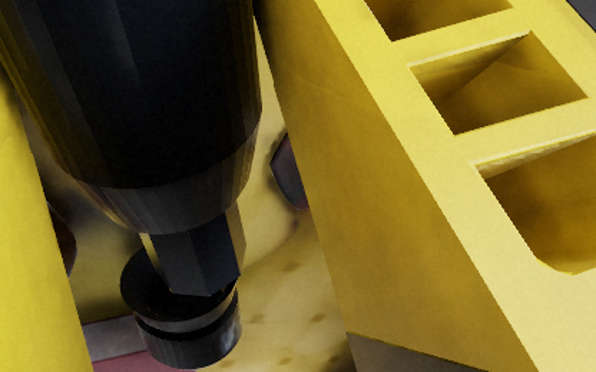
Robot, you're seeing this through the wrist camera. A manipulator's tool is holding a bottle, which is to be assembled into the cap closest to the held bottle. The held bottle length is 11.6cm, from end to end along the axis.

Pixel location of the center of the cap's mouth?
(179, 274)
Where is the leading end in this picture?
(200, 257)
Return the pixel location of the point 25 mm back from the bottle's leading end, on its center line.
(174, 171)
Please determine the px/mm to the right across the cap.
4.6
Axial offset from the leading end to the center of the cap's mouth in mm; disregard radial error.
10.1 mm
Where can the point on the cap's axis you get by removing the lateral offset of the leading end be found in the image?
(173, 245)
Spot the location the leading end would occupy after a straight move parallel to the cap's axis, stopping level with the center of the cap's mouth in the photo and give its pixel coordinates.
(205, 286)
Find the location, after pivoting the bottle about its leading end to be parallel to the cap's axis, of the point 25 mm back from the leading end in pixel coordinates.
(184, 168)
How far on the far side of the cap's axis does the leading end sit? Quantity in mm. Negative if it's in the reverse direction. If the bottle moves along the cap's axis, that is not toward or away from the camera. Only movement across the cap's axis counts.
-4.5
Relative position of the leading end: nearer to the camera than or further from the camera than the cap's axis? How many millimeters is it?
4.5 mm nearer
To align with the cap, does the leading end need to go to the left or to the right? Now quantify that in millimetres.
4.8 mm left
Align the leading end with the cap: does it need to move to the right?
No
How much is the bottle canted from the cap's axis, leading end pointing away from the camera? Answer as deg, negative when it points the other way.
0
